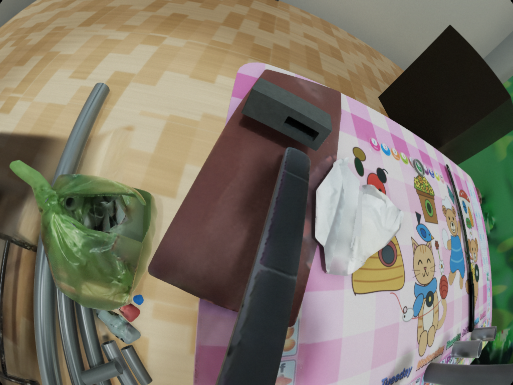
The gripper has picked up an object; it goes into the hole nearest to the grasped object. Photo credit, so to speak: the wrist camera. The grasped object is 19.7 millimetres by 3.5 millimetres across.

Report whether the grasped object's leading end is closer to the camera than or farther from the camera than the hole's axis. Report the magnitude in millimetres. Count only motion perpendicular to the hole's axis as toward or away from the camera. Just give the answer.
16.6 mm farther
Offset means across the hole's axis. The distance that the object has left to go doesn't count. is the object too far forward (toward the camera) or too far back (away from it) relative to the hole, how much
too far back, 16.6 mm
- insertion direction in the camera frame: [0.22, -0.70, 0.68]
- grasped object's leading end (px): (298, 151)
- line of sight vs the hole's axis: 29°
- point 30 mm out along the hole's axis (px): (298, 153)
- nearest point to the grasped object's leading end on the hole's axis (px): (300, 131)
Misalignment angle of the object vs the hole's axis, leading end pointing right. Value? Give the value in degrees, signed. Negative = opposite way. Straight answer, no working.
1
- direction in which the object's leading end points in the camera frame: [0.24, -0.65, 0.72]
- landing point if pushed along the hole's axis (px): (298, 148)
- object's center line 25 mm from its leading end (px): (295, 171)
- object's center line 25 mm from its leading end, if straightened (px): (295, 173)
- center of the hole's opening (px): (301, 129)
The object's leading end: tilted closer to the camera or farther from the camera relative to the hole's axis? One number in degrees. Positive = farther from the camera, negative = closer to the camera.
4
